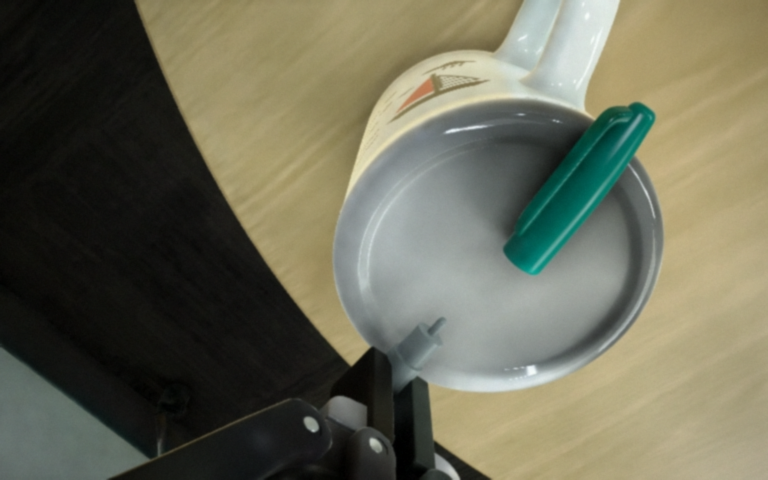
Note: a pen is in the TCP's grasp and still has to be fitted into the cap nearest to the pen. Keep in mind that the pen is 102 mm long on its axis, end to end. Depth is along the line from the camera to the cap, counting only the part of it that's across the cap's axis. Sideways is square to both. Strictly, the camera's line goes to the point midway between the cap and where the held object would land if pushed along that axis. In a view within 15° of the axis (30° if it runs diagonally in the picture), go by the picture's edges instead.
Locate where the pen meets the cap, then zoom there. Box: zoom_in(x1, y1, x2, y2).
zoom_in(370, 210, 560, 400)
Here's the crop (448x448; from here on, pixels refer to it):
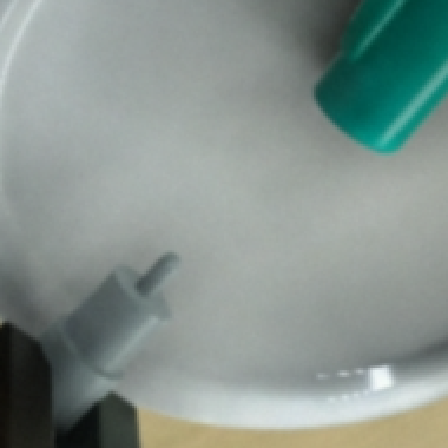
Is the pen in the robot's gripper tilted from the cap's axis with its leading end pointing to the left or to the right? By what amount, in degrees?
right, 4°
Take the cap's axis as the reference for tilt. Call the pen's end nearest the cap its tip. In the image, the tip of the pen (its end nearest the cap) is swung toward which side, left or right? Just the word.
right
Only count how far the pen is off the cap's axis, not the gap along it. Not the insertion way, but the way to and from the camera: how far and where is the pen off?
4.5 mm too close to the camera
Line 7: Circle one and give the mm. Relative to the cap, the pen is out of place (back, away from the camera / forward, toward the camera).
Forward, toward the camera, 4.5 mm
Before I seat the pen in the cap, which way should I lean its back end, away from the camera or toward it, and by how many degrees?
Away from the camera, by 11 degrees.
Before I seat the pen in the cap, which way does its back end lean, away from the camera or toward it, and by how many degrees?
Toward the camera, by 11 degrees.
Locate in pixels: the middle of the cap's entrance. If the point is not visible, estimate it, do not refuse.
(354, 119)
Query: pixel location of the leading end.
(178, 255)
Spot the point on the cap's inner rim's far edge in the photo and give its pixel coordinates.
(362, 107)
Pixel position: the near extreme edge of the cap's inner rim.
(345, 131)
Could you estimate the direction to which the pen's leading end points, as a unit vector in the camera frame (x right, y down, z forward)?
[0.63, -0.73, -0.26]
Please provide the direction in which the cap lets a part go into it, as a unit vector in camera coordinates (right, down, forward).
[0.51, -0.75, -0.42]
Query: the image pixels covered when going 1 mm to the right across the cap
8.6
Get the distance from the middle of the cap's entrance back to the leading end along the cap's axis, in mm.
26.6 mm
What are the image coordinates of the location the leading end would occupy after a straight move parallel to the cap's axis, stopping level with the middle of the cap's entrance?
(304, 96)
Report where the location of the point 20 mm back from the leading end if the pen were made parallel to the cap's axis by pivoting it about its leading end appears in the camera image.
(92, 362)
